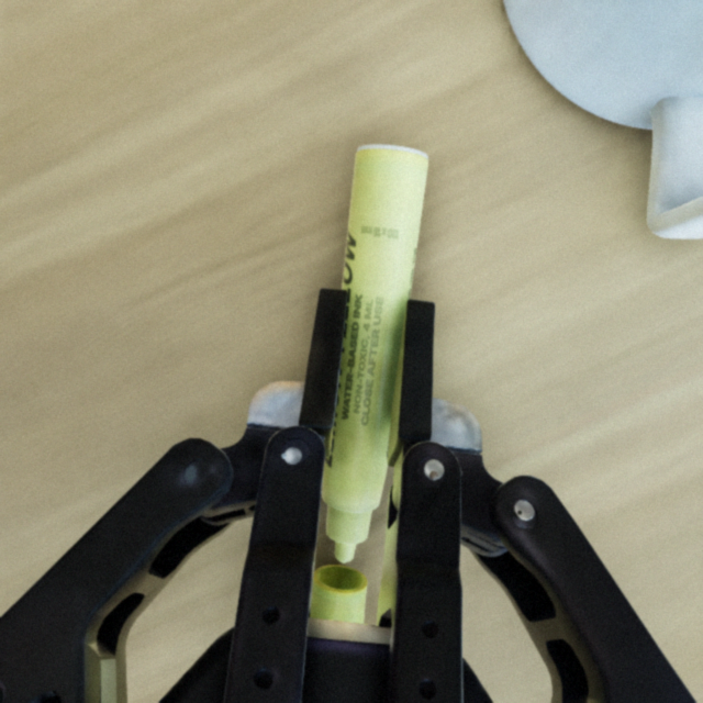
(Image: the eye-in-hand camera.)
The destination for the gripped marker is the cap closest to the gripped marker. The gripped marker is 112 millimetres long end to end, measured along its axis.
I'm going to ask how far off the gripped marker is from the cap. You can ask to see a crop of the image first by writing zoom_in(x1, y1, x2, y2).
zoom_in(200, 430, 410, 640)
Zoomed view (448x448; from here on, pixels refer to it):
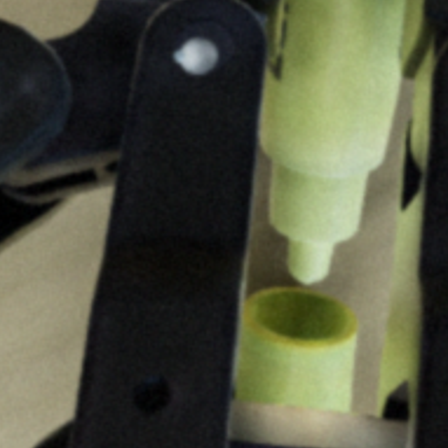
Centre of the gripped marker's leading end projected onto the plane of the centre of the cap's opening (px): (300, 322)
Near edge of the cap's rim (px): (296, 339)

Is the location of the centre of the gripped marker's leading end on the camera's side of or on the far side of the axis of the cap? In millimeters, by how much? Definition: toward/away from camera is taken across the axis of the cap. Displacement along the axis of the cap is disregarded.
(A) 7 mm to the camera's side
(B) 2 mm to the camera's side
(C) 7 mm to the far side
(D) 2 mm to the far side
B

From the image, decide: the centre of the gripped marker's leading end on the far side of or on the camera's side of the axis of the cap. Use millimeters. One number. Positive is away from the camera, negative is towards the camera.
-2
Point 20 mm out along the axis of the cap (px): (320, 172)
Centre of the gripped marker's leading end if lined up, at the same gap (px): (305, 276)
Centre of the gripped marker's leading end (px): (306, 284)
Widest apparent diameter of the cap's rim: 95 px
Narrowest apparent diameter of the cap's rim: 47 px

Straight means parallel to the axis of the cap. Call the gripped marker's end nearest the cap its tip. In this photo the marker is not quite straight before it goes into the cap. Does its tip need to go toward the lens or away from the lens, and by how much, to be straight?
Toward the lens, 4°
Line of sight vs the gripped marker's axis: 60°
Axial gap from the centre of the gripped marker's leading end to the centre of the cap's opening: 5 mm
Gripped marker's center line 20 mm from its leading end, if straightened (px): (326, 139)
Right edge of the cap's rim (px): (347, 322)
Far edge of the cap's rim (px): (303, 292)
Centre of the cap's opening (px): (300, 314)
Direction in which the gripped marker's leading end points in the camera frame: [-0.11, 0.98, 0.16]
